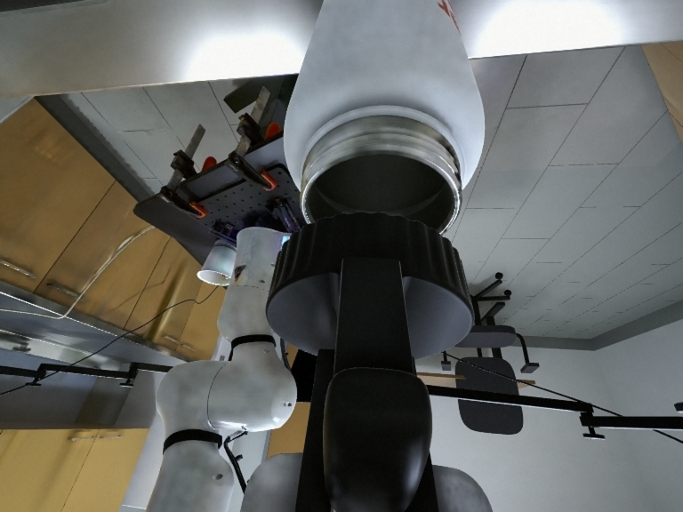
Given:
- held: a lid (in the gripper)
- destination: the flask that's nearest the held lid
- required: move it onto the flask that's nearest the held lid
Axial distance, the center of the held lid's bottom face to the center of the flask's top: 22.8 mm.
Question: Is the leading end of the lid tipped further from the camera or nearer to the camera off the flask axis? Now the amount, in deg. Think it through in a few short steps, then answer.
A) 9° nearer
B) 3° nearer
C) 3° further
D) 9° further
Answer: If it were straight, the lid would be seen about 63° from end-on
It's seen about 54° from end-on
Its rear end leans 63 - 54 = 9° nearer to the camera, so its leading end points further from the camera
=> D

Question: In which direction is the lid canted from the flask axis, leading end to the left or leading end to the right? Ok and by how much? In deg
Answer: Left, 1°

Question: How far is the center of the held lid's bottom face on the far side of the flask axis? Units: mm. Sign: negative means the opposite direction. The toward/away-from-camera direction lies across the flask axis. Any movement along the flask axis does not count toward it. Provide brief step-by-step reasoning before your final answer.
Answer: Leading end at (366, 277), flask at (377, 215)
Gap along the axis ≈ 22.8 mm
Pushed straight on, it lands at (368, 230)
Its miss has a component of 15.2 px further from the camera
Scale that way ≈ 1.51 px/mm
Offset = 15.2 / 1.51 = 10.1 mm
=> 10.1

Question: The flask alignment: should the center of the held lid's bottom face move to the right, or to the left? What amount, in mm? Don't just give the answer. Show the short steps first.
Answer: Leading end at (366, 277), flask at (377, 215)
Gap along the axis ≈ 22.8 mm
Pushed straight on, it lands at (368, 230)
Its miss has a component of 8.5 px to the left
Scale that way ≈ 2.41 px/mm
Offset = 8.5 / 2.41 = 3.5 mm
=> Right, 3.5 mm

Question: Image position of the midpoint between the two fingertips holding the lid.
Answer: (364, 368)

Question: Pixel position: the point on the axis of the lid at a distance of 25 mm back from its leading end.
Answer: (364, 338)

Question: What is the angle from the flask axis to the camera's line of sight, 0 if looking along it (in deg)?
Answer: 50°

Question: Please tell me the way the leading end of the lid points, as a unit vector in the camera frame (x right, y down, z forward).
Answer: [0.09, -0.76, 0.64]

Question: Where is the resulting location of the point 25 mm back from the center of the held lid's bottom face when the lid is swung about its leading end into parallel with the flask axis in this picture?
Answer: (363, 342)
